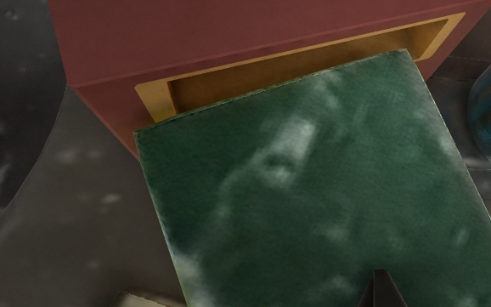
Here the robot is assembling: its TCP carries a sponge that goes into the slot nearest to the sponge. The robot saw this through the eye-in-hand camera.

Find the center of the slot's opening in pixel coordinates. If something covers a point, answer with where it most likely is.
[318, 68]

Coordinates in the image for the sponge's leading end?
[282, 95]

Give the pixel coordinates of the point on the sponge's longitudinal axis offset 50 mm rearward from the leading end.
[350, 263]

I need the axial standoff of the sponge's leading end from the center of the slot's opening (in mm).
1.8 mm

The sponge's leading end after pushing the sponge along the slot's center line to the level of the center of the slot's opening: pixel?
[280, 90]

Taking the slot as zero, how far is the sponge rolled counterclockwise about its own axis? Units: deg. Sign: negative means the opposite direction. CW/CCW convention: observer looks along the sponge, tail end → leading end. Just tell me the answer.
2

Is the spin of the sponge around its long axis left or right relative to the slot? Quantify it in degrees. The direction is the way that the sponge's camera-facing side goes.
left, 2°

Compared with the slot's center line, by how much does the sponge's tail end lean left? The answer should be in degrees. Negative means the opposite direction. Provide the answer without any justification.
-2

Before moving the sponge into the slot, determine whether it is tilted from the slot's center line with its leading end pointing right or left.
left

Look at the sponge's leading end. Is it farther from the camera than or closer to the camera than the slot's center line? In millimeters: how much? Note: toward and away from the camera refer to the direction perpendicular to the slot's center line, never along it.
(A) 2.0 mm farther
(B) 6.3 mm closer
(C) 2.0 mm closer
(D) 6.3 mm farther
D

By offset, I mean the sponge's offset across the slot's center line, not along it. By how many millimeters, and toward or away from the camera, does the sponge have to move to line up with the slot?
6.3 mm toward the camera.

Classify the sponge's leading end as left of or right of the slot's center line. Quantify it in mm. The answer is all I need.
left, 12.0 mm

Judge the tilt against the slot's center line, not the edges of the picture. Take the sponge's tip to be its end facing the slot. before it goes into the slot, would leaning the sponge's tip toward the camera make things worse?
yes

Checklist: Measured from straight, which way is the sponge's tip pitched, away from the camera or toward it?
The tip is pitched 2° toward the camera.

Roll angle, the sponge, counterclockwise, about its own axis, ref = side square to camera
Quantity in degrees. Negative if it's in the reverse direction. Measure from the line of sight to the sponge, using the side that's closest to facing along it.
-10
